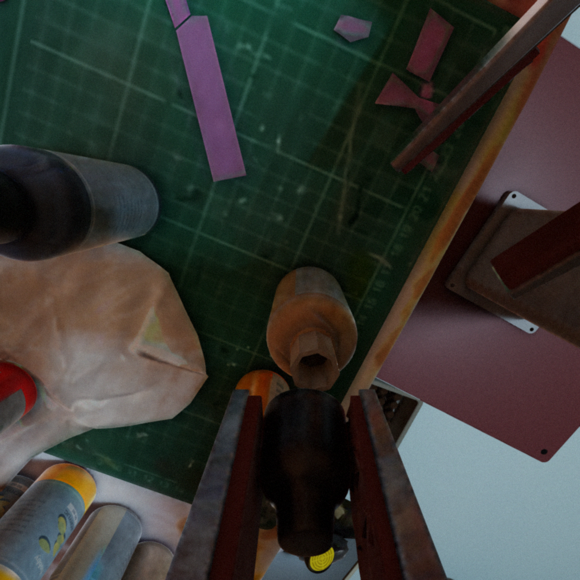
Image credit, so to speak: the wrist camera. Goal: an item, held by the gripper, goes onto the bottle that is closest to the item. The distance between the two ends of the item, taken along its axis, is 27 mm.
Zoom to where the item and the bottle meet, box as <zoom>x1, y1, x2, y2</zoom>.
<zoom>130, 280, 430, 580</zoom>
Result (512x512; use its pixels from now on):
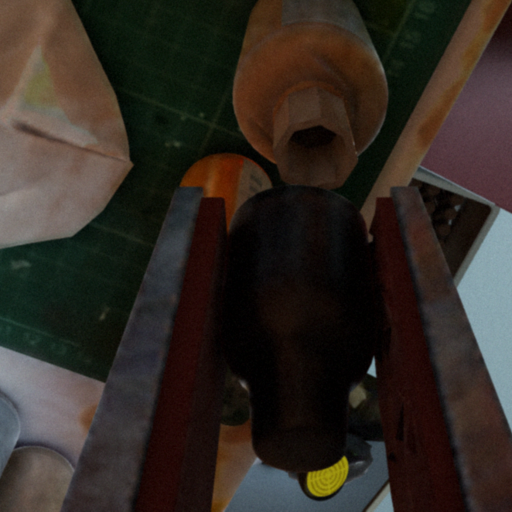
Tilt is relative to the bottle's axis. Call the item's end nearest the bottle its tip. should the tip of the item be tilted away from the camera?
yes
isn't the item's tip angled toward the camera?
yes
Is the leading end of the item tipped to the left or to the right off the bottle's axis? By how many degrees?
right, 2°
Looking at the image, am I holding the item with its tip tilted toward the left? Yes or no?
No
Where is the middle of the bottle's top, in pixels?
(315, 156)
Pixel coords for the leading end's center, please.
(297, 232)
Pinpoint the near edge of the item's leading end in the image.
(293, 182)
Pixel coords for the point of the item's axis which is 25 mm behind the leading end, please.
(298, 428)
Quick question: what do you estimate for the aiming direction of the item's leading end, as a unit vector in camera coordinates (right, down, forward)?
[0.03, -0.50, 0.86]
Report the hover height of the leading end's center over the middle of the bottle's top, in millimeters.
21.1 mm
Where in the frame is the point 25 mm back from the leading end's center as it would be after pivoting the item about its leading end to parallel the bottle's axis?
(301, 385)
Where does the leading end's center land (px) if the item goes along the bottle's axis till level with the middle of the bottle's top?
(295, 158)
